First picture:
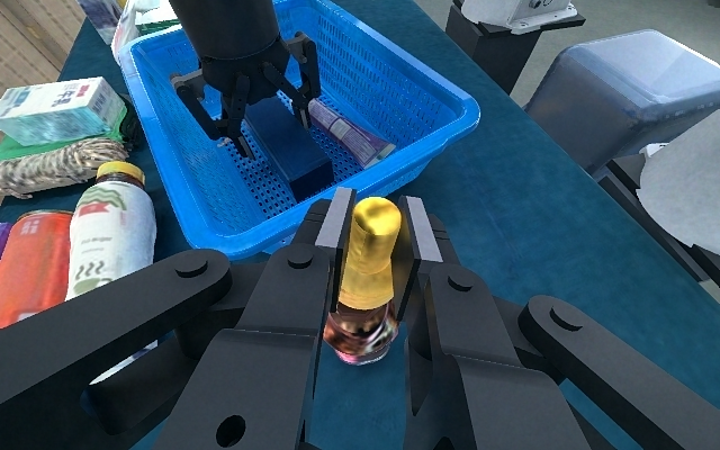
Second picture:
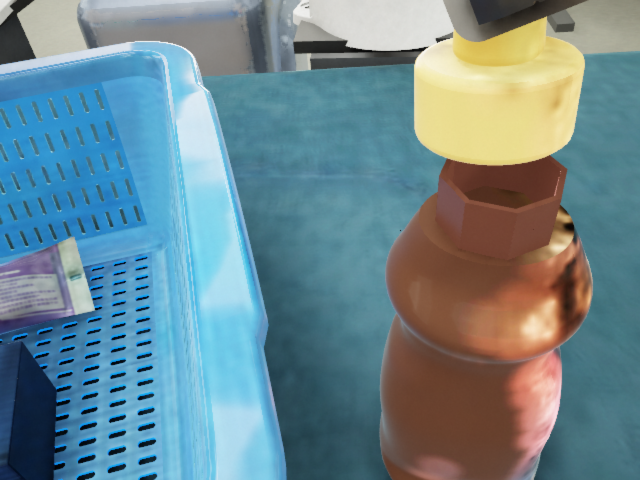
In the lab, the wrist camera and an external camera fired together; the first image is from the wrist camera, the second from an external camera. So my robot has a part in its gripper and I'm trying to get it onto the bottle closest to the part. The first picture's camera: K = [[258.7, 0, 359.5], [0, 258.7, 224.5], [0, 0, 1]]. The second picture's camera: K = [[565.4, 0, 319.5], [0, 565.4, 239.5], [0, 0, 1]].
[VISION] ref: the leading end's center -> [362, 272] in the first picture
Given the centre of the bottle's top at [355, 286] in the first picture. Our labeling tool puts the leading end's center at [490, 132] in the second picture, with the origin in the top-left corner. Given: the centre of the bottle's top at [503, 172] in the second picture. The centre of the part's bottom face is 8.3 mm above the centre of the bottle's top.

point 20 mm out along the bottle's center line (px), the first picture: [353, 272]
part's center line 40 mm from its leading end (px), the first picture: [375, 223]
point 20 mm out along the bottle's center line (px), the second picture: [517, 96]
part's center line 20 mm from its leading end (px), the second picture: [497, 46]
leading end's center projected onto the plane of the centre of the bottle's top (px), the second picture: [486, 161]
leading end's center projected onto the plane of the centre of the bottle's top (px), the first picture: [362, 277]

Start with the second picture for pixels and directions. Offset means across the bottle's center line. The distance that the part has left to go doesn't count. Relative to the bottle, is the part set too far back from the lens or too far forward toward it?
Too far back from the lens, 3.7 mm.

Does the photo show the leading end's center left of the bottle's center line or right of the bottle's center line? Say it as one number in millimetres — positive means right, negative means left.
-4.3

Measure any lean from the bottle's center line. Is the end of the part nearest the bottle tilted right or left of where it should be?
right

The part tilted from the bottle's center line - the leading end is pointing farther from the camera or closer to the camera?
closer

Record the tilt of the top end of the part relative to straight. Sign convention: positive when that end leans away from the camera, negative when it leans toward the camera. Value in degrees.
6.9°

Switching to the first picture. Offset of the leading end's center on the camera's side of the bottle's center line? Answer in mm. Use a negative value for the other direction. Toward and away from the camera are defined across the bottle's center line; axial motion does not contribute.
-4.2

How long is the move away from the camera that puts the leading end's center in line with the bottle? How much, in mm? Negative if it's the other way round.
-4.2
